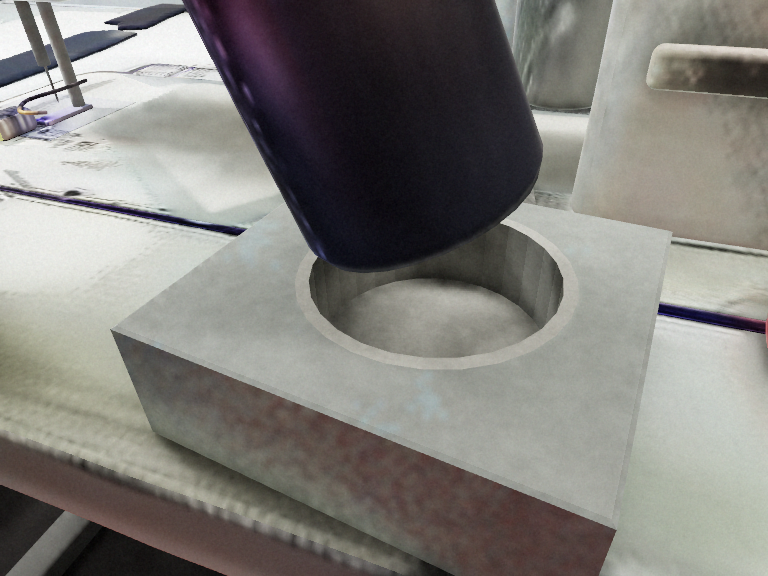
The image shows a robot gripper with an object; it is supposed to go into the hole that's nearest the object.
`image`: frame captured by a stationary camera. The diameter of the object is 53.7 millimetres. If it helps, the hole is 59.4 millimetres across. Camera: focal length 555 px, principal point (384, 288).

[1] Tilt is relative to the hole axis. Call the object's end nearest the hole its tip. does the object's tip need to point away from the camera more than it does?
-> yes

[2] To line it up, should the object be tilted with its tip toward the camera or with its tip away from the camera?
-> Tilt it 2° with its tip away from the camera.

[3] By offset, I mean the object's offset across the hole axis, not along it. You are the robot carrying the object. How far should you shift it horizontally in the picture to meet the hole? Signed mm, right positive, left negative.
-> +2.5 mm

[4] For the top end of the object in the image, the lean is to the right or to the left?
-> left
